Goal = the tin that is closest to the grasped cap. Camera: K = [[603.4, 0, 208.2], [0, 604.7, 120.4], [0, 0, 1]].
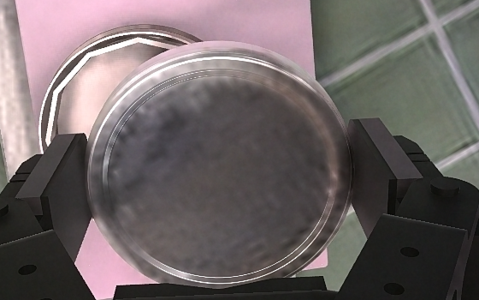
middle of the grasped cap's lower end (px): (218, 168)
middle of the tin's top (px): (144, 137)
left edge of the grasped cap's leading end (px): (89, 148)
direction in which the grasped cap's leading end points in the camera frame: [0.01, -0.34, 0.94]
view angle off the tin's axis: 18°
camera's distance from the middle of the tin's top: 18.3 cm
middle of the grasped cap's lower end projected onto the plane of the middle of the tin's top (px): (217, 137)
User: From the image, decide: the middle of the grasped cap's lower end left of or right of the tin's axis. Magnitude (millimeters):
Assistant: right, 21.7 mm
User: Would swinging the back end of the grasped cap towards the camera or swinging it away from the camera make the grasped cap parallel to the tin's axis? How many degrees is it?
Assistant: towards, 5°
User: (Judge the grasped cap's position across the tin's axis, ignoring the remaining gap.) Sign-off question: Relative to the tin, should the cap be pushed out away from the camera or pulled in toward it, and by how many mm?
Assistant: Out away from the camera, 3.8 mm
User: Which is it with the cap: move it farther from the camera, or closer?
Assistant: Move it farther from the camera, 3.8 mm.
